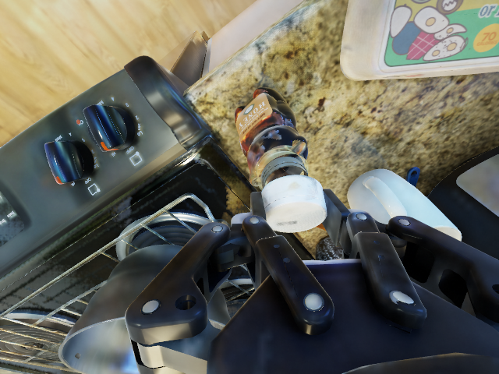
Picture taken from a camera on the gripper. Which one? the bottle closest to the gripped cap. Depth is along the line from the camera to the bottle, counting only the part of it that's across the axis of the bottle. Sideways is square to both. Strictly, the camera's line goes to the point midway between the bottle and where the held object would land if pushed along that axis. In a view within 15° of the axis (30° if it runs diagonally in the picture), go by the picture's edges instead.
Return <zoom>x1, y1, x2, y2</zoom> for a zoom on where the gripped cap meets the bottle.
<zoom>250, 150, 350, 250</zoom>
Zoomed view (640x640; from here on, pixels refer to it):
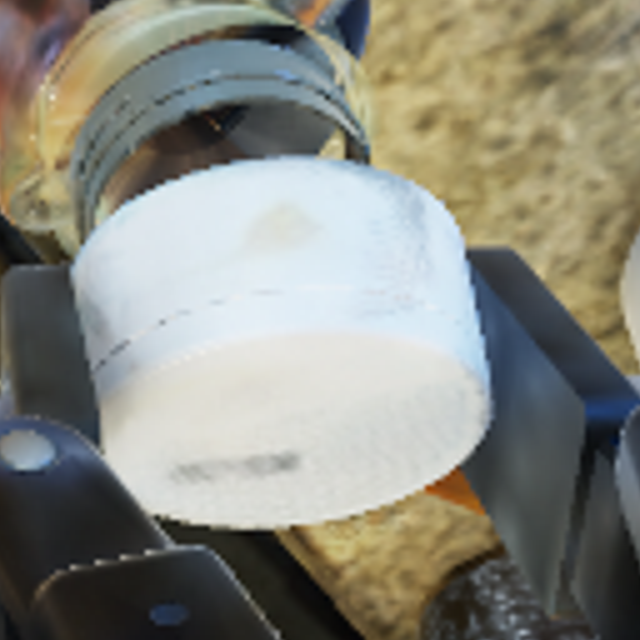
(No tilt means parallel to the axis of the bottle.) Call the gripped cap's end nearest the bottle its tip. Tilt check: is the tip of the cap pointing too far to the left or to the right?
right
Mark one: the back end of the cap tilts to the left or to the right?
left
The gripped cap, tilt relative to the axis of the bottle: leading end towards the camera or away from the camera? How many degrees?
Towards, 13°
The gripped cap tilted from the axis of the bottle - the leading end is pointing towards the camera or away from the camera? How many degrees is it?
Towards, 13°
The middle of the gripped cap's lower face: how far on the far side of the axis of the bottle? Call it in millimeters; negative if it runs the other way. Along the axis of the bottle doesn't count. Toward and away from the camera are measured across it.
-2.9
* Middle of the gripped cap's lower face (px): (261, 280)
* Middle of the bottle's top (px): (232, 220)
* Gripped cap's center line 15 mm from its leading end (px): (281, 404)
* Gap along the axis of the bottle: 14.4 mm
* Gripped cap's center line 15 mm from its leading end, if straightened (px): (298, 377)
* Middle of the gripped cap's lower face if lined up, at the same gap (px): (262, 301)
